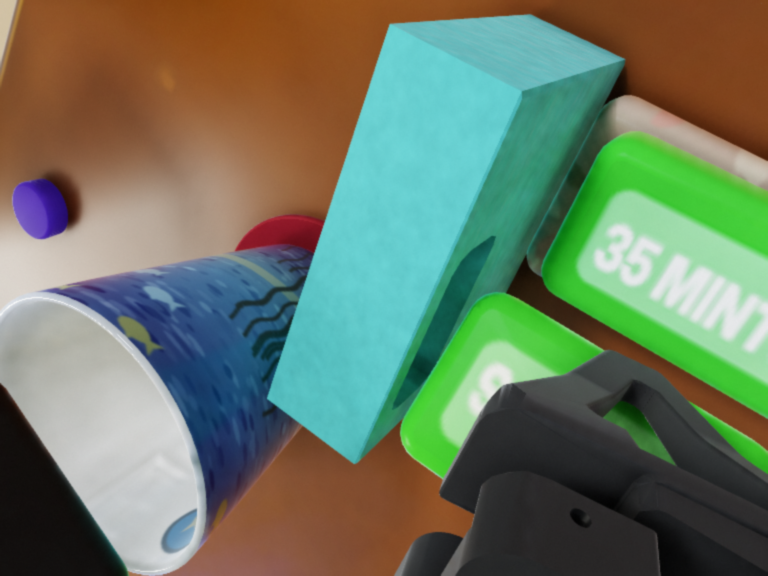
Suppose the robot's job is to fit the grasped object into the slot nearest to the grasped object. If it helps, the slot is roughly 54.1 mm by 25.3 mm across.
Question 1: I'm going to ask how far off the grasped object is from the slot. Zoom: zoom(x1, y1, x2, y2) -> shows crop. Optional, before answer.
zoom(280, 130, 640, 490)
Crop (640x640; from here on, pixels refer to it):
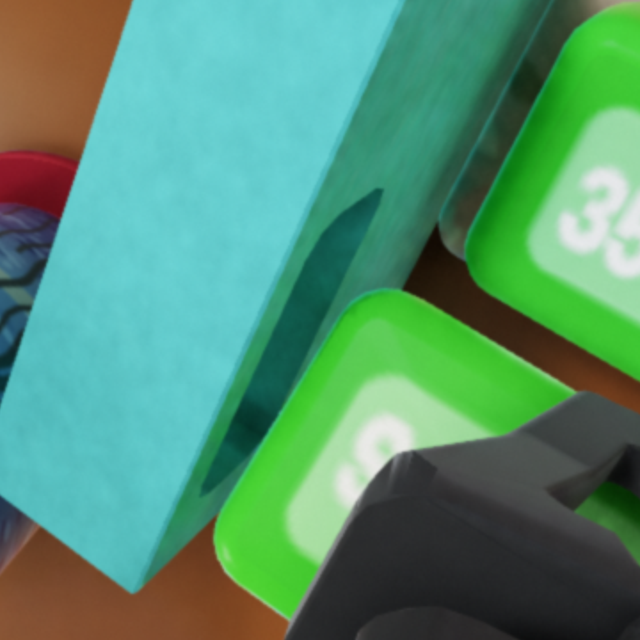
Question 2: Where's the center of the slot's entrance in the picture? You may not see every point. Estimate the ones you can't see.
(289, 347)
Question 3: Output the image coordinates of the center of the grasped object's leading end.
(288, 411)
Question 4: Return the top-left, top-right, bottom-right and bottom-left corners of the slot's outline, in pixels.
(321, 226), (393, 176), (264, 441), (189, 511)
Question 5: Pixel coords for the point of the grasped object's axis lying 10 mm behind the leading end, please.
(344, 448)
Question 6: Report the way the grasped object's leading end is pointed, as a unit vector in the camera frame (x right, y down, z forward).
[-0.80, -0.51, 0.30]
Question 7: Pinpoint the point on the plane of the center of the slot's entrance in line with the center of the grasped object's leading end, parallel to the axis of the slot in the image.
(260, 392)
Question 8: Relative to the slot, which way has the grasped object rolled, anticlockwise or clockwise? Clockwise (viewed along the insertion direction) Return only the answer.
clockwise
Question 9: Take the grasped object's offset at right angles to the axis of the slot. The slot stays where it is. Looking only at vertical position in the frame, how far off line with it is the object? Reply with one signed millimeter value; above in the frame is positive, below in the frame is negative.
-8.1 mm
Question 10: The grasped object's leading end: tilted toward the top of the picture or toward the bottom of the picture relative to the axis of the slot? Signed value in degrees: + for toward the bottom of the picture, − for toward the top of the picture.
0
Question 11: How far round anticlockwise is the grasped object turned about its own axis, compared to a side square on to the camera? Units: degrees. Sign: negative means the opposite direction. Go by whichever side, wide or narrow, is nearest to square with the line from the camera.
+8
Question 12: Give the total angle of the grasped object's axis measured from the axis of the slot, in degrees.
1
